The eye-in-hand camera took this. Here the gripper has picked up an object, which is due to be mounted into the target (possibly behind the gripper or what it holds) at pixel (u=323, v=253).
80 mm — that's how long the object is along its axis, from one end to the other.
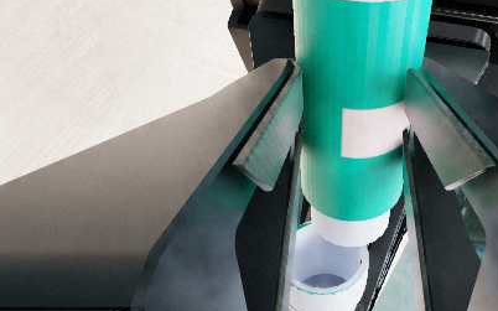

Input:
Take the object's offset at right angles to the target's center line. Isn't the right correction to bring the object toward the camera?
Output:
Yes
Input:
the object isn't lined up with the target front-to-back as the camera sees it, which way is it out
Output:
back, away from the camera
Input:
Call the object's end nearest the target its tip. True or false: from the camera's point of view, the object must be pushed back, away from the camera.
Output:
False
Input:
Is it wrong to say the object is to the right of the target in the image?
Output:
No
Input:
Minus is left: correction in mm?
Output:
-6.8 mm
